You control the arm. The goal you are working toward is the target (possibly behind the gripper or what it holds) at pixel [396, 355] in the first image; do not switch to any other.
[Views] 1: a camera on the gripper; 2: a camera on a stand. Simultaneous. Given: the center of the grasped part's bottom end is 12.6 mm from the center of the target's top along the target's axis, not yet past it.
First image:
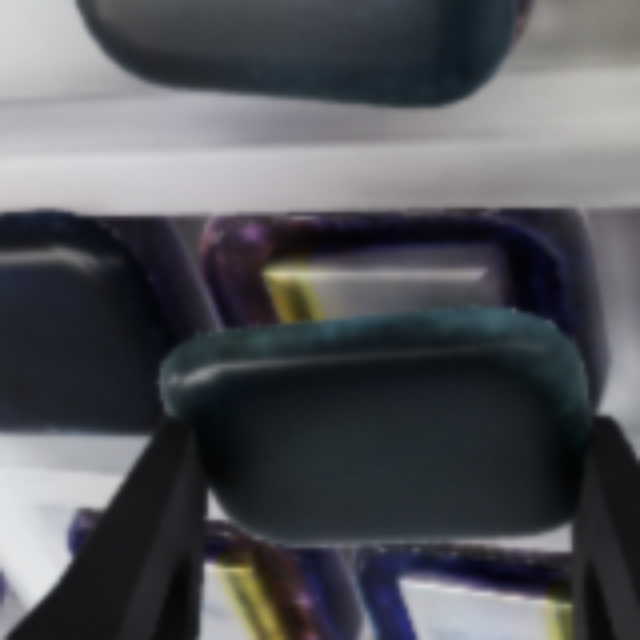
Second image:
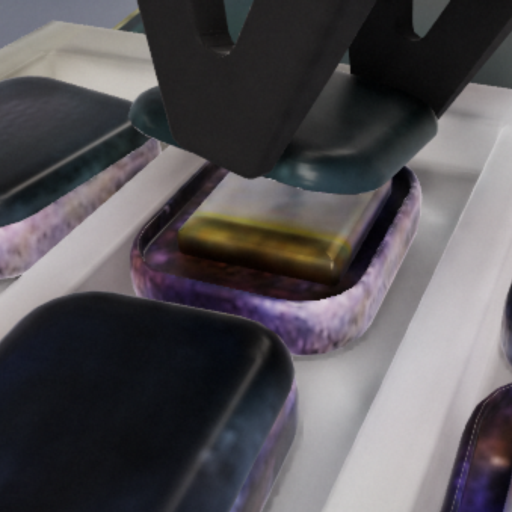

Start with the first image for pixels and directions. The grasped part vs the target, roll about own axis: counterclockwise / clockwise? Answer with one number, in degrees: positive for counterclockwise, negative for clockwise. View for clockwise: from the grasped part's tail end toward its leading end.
-3.0

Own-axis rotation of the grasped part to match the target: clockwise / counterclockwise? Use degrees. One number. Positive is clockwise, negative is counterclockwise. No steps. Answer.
-3.0

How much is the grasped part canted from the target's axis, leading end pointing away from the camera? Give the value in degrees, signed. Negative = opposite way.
-1.0

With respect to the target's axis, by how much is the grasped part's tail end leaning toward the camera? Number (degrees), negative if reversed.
-1.0

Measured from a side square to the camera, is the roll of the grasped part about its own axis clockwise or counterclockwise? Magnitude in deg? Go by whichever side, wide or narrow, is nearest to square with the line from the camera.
16.0° counterclockwise

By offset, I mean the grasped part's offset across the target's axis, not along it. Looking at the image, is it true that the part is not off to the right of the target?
No

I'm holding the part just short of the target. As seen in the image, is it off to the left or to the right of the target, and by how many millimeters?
To the right, 2.1 mm
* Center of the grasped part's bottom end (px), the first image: (381, 434)
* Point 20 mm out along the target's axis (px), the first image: (344, 476)
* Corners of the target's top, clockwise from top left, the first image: (254, 268), (494, 263), (533, 439), (316, 430)
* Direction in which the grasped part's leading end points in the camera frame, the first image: [0.13, -0.79, 0.60]
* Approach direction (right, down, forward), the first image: [0.34, -0.71, 0.62]
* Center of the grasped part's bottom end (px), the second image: (295, 121)
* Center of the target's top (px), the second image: (289, 197)
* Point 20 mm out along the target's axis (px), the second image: (284, 80)
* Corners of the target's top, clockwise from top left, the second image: (250, 143), (394, 169), (337, 264), (171, 229)
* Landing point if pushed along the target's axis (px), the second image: (298, 192)
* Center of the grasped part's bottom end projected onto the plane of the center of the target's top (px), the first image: (413, 359)

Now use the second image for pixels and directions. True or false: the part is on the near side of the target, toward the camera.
False

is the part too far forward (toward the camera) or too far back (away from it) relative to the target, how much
too far back, 1.5 mm
